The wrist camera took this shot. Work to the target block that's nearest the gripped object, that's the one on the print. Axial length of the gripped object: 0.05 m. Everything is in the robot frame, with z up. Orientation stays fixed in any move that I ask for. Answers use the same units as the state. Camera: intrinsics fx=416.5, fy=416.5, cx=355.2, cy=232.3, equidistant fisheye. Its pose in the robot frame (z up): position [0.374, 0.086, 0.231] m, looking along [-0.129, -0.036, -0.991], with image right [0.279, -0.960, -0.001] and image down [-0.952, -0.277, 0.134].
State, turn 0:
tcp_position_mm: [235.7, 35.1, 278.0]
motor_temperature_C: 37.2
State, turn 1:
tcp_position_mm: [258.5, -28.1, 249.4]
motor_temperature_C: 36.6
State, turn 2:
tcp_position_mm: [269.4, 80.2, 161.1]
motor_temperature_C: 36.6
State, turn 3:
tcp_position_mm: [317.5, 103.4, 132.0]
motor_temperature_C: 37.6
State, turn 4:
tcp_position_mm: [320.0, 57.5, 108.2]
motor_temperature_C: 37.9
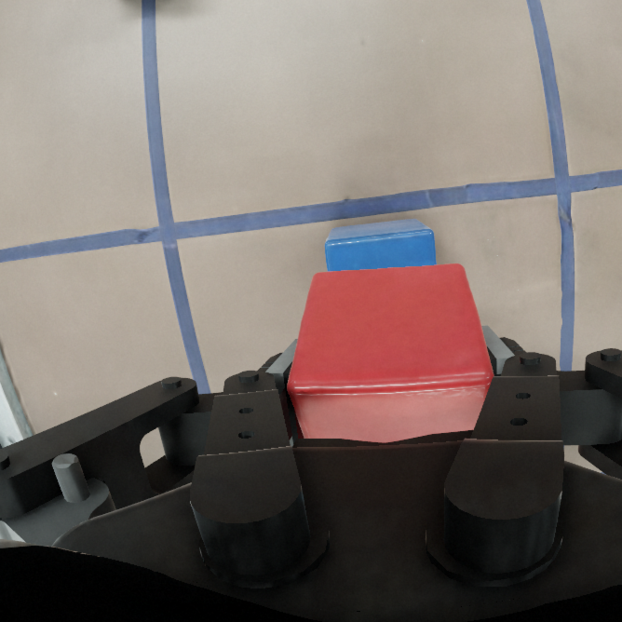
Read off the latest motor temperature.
37.9 C

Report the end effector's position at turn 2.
[269.4, 80.2, 161.1]

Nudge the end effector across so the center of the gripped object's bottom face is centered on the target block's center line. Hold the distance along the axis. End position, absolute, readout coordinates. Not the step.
[319.9, 57.2, 108.2]

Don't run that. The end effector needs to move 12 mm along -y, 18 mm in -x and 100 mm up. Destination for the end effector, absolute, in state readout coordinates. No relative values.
[302.0, 45.5, 208.2]
